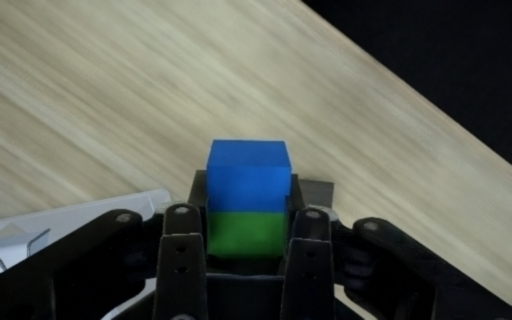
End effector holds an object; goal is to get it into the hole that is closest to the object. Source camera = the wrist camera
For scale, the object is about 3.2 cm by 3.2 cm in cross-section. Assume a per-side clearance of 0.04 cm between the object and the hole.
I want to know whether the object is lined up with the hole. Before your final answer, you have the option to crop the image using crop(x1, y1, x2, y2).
crop(110, 80, 340, 310)
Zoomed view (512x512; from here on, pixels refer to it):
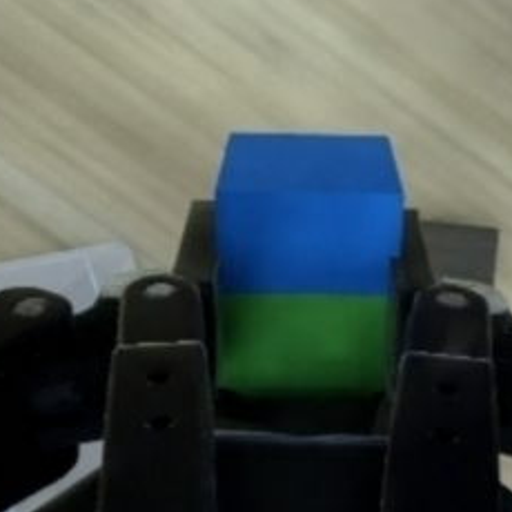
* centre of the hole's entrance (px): (302, 381)
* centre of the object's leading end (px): (304, 364)
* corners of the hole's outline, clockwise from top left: (248, 333), (395, 353), (368, 441), (196, 414)
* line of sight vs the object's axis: 58°
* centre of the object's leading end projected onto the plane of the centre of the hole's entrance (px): (304, 377)
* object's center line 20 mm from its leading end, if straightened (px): (306, 272)

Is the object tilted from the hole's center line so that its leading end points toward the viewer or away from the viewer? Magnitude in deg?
2° away

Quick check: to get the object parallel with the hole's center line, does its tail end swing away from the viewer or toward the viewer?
away

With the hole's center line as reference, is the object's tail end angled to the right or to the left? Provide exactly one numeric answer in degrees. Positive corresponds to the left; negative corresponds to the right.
0

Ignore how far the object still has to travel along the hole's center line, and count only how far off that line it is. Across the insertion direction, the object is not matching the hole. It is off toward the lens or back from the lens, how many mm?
Back from the lens, 1.9 mm.

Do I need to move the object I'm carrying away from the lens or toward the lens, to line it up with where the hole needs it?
I need to move it toward the lens.

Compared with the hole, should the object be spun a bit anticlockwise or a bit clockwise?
clockwise
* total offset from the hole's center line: 1.9 mm
